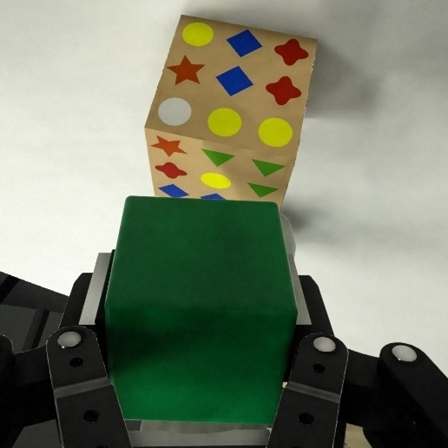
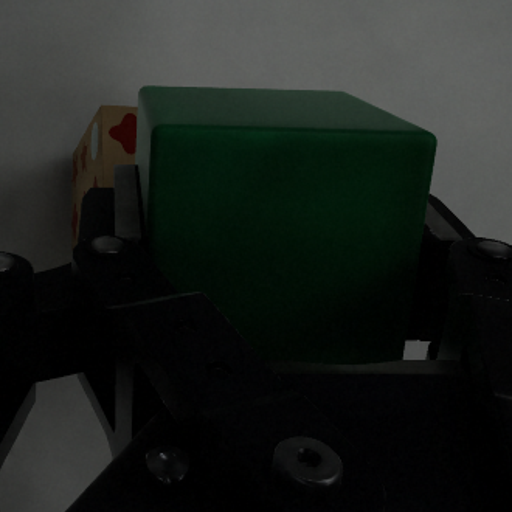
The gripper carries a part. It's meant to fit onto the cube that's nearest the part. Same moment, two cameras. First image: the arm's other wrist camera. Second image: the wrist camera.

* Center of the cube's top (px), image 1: [216, 180]
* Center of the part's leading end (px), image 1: [198, 254]
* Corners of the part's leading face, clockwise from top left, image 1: [125, 192], [278, 199], [261, 307], [129, 302]
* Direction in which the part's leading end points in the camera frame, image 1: [0.00, -0.57, 0.82]
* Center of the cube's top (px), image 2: [192, 194]
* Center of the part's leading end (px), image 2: [234, 187]
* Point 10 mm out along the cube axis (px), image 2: [204, 186]
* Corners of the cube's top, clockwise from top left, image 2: [101, 102], [271, 113], [284, 287], [103, 285]
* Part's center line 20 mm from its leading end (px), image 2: [250, 213]
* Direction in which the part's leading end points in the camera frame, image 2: [0.00, -0.28, 0.96]
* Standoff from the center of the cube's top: 32.6 mm
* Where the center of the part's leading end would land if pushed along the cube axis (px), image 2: [191, 213]
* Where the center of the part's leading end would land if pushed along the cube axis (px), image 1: [218, 174]

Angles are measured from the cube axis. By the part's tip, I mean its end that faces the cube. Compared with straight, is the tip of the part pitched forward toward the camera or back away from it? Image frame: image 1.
The tip is pitched back away from the camera.

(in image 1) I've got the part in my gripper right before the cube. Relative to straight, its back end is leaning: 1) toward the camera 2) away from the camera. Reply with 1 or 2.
1

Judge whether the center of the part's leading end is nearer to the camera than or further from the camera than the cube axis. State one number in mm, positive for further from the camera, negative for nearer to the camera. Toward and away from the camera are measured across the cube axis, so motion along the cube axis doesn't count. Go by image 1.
-5.5

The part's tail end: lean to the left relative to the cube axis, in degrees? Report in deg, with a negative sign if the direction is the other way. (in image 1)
-9

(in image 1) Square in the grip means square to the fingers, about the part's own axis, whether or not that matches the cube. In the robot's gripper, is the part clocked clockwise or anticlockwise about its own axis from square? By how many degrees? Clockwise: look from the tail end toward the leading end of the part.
1 degree clockwise

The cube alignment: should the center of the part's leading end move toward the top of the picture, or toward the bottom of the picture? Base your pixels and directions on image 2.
Up

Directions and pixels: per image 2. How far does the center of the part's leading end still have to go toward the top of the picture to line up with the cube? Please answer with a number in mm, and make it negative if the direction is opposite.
+5.5
